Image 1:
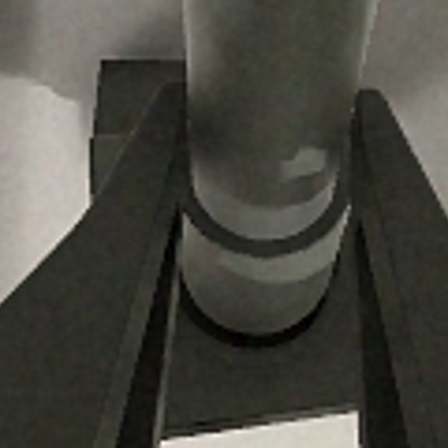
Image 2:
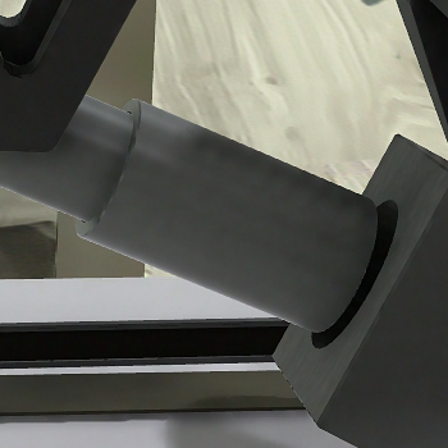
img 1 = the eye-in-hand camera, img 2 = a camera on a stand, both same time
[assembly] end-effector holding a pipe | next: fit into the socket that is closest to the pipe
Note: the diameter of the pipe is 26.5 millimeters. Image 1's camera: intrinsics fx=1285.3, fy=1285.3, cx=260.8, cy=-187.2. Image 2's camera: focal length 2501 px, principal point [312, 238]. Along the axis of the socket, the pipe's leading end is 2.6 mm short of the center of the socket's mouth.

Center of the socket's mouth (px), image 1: [253, 255]
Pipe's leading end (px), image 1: [256, 254]
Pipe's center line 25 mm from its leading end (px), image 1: [260, 212]
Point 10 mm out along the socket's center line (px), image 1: [260, 243]
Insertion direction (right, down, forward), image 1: [-0.12, 0.50, 0.86]
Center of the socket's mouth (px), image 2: [354, 273]
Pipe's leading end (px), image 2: [342, 265]
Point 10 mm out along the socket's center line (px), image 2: [307, 249]
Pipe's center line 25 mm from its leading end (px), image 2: [221, 215]
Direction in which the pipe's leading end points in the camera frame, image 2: [0.88, 0.37, 0.31]
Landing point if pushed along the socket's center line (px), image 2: [354, 272]
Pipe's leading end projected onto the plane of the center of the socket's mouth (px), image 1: [254, 257]
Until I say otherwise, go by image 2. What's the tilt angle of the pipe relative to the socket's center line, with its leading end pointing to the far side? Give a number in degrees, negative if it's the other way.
4.4
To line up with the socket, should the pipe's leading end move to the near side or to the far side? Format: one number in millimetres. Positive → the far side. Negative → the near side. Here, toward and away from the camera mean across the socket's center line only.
-0.2
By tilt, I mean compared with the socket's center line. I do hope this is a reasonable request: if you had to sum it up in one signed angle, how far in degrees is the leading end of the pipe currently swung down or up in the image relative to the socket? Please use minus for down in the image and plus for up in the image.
+4.9°
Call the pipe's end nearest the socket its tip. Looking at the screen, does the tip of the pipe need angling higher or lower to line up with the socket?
Lower
